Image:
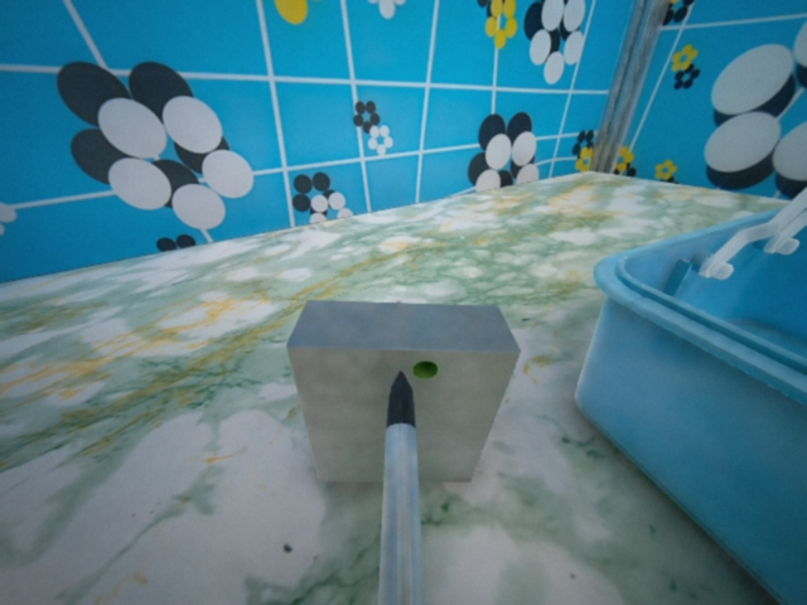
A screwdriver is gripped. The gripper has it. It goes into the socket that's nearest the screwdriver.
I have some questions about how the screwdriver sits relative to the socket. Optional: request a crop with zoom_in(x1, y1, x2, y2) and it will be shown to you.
zoom_in(310, 290, 480, 460)
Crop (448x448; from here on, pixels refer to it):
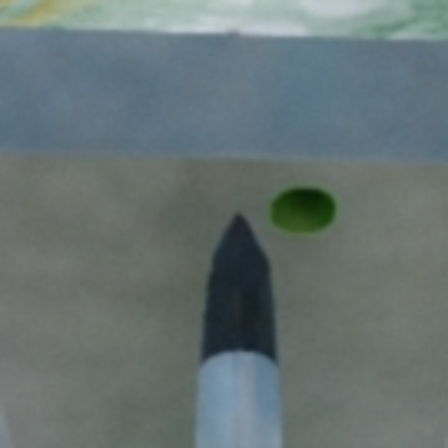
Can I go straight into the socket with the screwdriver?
Not yet. Shift the screwdriver 6.3 mm right and 6.4 mm away from the camera. Then guide it straight in.
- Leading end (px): (238, 216)
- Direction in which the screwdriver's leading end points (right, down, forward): [-0.01, -0.58, 0.82]
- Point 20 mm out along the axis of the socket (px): (323, 399)
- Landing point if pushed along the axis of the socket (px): (237, 169)
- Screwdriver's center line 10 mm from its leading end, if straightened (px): (239, 311)
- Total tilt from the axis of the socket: 1°
